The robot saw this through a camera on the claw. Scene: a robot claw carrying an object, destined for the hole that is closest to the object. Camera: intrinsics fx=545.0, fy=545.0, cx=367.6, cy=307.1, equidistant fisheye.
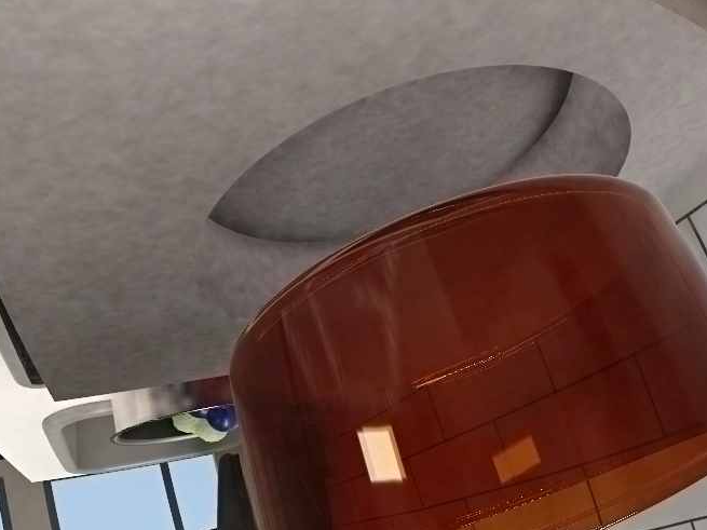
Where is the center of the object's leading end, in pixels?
(452, 308)
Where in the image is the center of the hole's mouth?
(424, 231)
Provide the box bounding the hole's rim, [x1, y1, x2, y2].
[193, 65, 630, 324]
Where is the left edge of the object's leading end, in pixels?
(256, 385)
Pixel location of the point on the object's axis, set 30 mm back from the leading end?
(514, 469)
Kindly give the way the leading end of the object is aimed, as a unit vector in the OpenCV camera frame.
[-0.30, -0.88, 0.37]
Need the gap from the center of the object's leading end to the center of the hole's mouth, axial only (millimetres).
15.8 mm
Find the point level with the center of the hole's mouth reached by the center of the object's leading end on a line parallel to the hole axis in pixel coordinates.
(423, 231)
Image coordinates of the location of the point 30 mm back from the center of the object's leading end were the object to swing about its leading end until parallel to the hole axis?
(510, 470)
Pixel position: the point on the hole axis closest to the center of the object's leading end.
(454, 307)
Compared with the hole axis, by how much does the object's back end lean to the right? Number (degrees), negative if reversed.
1
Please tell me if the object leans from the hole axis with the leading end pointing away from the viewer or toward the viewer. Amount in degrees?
Away, 3°
